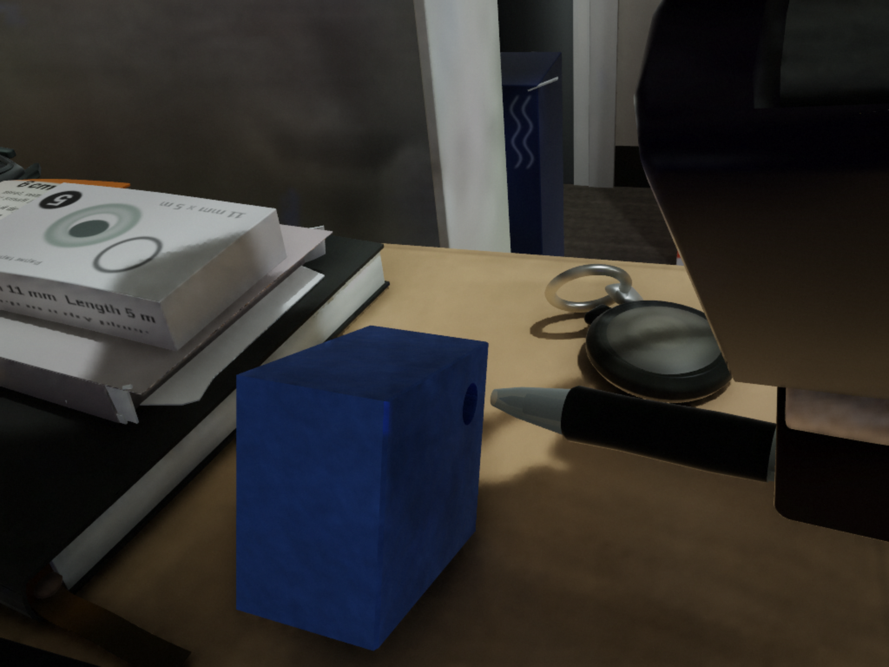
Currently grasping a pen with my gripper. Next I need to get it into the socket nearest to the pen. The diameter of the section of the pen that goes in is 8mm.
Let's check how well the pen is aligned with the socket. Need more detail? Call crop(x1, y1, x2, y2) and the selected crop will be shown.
crop(440, 300, 660, 520)
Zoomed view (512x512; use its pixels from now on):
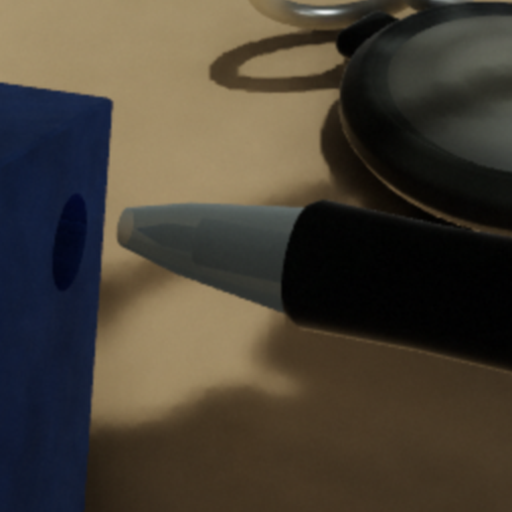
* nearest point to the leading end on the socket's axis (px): [97, 247]
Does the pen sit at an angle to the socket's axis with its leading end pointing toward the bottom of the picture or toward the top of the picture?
up
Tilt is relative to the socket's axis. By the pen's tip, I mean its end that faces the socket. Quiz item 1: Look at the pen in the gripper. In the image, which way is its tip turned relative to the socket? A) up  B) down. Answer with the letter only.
A
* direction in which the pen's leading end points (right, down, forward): [-0.87, -0.14, 0.47]
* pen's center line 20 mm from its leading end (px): [335, 268]
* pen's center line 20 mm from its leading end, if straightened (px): [343, 263]
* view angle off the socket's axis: 72.1°
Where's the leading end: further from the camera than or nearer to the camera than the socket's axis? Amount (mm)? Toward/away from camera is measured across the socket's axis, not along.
7.5 mm further
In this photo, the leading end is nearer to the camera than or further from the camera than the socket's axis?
further
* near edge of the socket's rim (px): [54, 240]
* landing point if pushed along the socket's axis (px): [98, 222]
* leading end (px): [125, 226]
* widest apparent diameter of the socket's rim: 100 px
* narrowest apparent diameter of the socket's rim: 31 px
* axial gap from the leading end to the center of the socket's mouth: 2.5 mm
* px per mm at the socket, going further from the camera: 3.5
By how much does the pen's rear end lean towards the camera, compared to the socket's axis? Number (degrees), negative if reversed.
+7.3
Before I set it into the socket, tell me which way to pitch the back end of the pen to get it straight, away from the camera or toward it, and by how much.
Away from the camera by 7.3°
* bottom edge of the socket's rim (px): [61, 291]
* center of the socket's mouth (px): [70, 242]
